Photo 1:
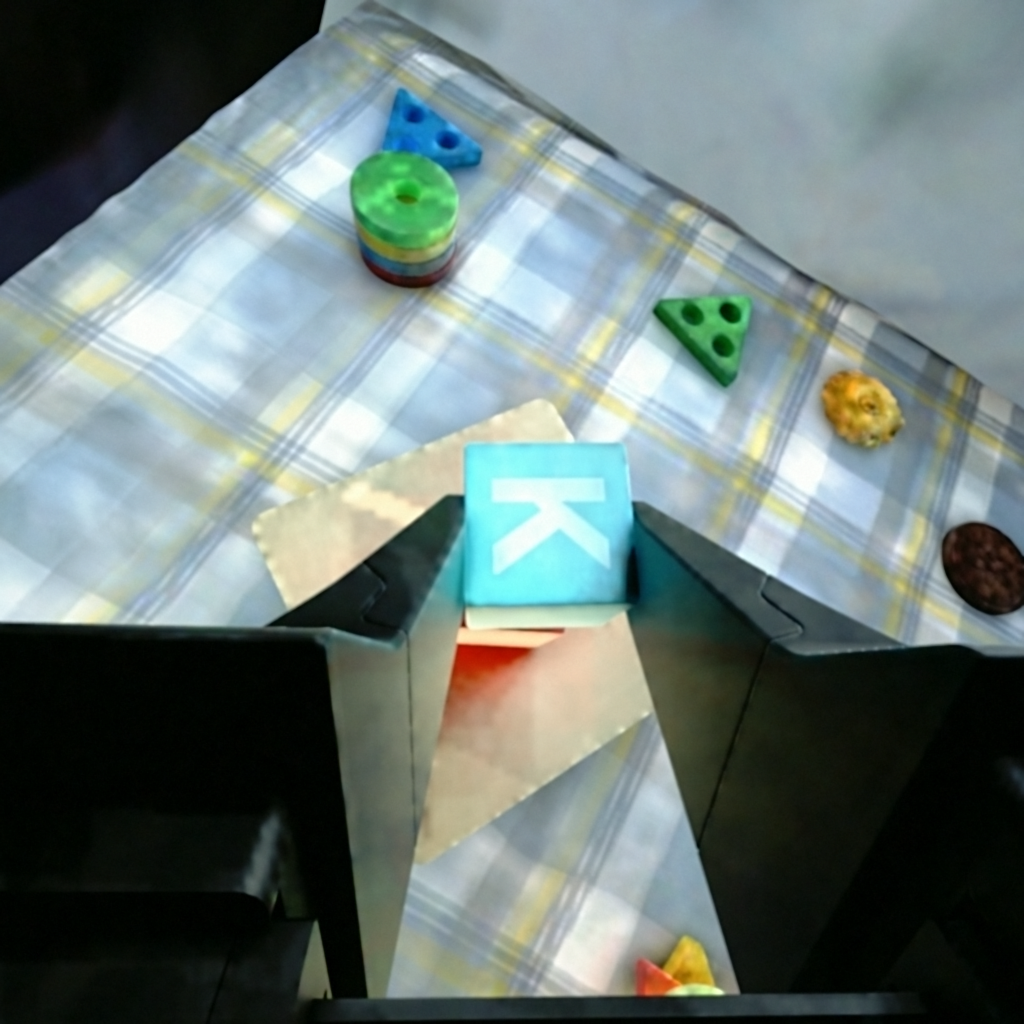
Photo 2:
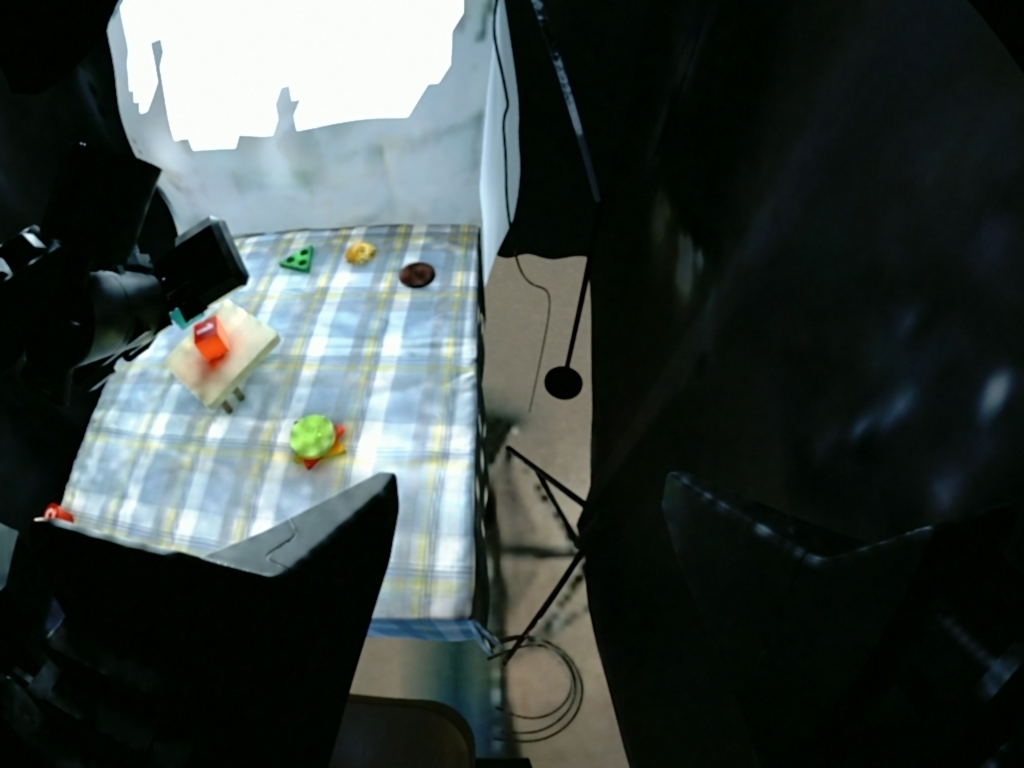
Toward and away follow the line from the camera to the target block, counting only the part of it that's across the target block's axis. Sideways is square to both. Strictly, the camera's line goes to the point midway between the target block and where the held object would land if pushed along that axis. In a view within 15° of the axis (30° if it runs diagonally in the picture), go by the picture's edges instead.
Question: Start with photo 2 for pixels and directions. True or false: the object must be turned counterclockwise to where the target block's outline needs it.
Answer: False

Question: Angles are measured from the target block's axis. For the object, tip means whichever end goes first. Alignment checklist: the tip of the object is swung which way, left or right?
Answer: right

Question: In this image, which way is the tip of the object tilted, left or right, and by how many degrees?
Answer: Right, 9 degrees

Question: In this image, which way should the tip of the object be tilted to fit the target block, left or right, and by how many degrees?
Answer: Left, 9 degrees

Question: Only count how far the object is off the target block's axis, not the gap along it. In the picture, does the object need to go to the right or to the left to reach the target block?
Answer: It needs to go to the right.

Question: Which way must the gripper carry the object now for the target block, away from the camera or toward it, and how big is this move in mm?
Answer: Away from the camera, 2.7 mm.

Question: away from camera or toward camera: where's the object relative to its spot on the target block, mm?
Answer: toward camera, 2.7 mm

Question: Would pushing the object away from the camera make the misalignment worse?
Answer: No
